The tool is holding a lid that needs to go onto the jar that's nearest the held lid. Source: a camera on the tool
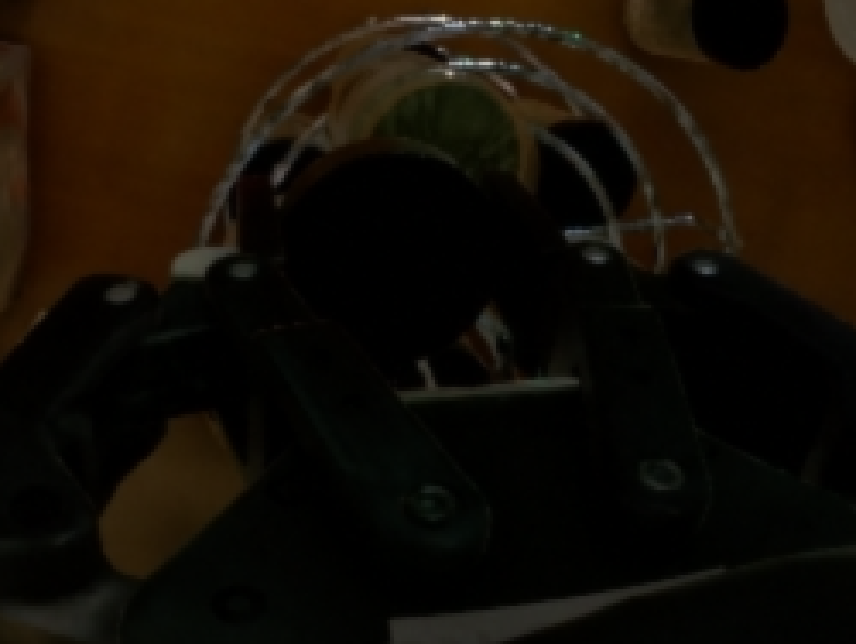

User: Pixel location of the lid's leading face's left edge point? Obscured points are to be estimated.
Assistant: x=269, y=245
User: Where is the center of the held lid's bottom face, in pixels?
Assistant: x=380, y=243
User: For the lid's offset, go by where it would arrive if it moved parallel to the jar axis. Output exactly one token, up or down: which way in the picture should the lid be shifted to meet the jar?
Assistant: up
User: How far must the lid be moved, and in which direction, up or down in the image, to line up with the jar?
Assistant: 12.5 mm up
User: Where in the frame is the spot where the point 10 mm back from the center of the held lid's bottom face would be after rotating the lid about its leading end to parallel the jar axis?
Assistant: x=386, y=258
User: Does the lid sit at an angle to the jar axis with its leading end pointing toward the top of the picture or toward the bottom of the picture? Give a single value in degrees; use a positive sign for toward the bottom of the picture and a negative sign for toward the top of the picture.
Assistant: -4
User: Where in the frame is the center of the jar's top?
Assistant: x=441, y=163
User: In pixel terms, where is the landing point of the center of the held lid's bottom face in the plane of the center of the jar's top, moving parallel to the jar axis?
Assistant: x=370, y=217
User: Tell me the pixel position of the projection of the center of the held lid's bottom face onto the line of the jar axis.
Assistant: x=460, y=183
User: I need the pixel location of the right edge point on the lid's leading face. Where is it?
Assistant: x=486, y=240
